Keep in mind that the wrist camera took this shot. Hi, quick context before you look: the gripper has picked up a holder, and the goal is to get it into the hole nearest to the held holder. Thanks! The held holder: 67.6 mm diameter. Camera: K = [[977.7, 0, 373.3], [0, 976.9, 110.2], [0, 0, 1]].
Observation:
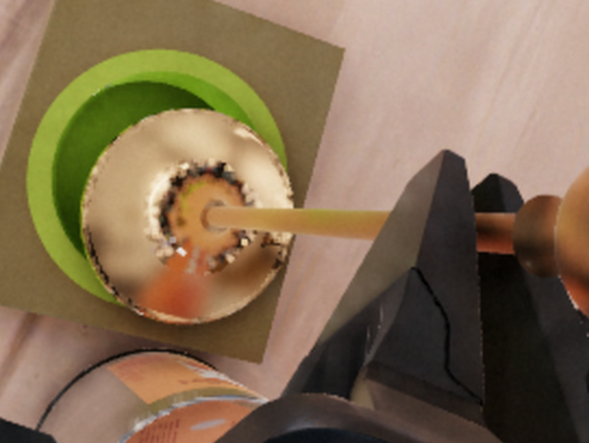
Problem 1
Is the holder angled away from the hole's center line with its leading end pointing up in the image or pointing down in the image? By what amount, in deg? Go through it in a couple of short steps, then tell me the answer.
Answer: Leading end at (189, 215)
50 mm back along its center line: (235, 217)
If it were straight, that would be at (234, 215)
The difference has a component of 1.7 px down in the image
At about 3.69 px/mm, that's 1.7 / 3.69 = 0.5 mm
Its rear end leans asin(0.5 / 50) = 1° that way, so its leading end points up in the image
=> Up, 1 deg

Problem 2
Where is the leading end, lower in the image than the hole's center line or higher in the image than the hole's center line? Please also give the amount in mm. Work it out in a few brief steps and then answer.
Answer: Leading end at (189, 215), hole at (164, 178)
Gap along the axis ≈ 1.7 mm
Pushed straight in, it lands at (188, 215)
Its miss has a component of 36.6 px down in the image
Scale that way ≈ 3.15 px/mm
Offset = 36.6 / 3.15 = 11.6 mm
=> Lower, 11.6 mm

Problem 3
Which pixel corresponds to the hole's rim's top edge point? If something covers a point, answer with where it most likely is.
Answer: (166, 71)

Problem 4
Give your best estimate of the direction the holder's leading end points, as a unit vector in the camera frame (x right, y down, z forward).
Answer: [-0.42, 0.08, 0.90]
